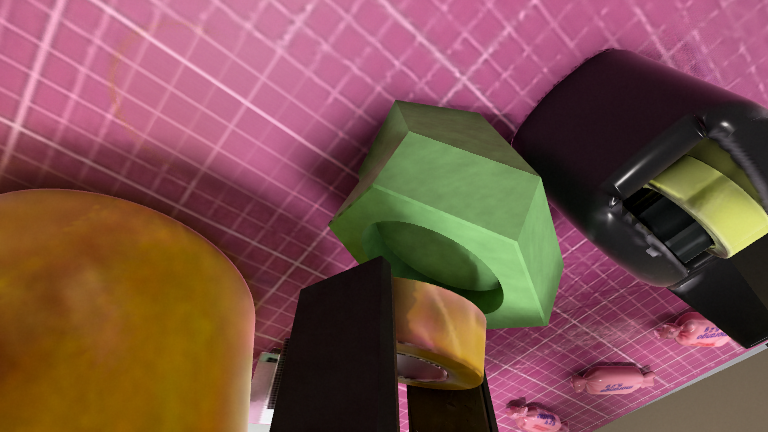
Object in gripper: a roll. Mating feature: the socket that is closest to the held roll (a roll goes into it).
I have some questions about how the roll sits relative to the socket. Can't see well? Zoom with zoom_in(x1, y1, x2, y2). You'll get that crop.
zoom_in(330, 132, 630, 432)
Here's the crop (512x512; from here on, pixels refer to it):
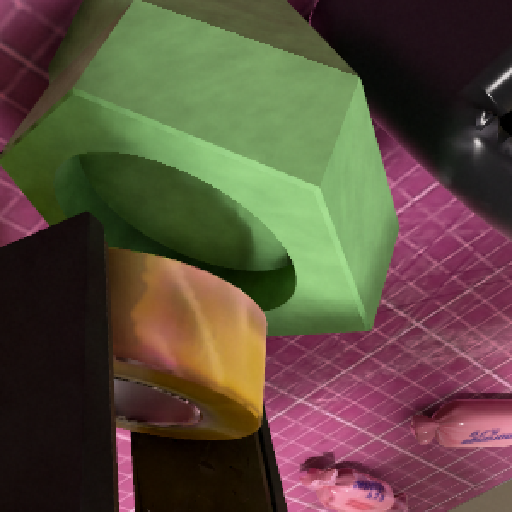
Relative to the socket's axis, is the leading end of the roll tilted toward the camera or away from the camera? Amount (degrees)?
Away, 2°
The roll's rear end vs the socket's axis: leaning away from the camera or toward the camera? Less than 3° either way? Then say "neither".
neither
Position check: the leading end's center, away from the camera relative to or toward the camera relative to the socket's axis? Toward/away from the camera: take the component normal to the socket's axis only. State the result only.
Away
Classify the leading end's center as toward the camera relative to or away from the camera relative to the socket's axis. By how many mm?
Away, 4.5 mm
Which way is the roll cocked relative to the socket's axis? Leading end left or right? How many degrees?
Left, 15°
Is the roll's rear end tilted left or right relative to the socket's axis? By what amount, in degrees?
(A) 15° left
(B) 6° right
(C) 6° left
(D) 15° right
D
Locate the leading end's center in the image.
(134, 306)
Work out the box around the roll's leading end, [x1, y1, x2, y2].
[10, 244, 266, 352]
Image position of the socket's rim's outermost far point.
(144, 281)
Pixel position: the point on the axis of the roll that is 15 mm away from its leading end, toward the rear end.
(117, 394)
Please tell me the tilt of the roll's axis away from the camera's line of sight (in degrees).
70°
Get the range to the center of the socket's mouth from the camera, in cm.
11.3 cm
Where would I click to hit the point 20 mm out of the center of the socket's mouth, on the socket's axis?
(116, 338)
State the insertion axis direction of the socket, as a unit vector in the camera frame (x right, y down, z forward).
[0.47, -0.73, 0.50]
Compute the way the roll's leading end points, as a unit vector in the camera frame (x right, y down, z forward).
[0.21, -0.80, 0.56]
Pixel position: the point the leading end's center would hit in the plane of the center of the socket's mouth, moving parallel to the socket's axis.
(162, 249)
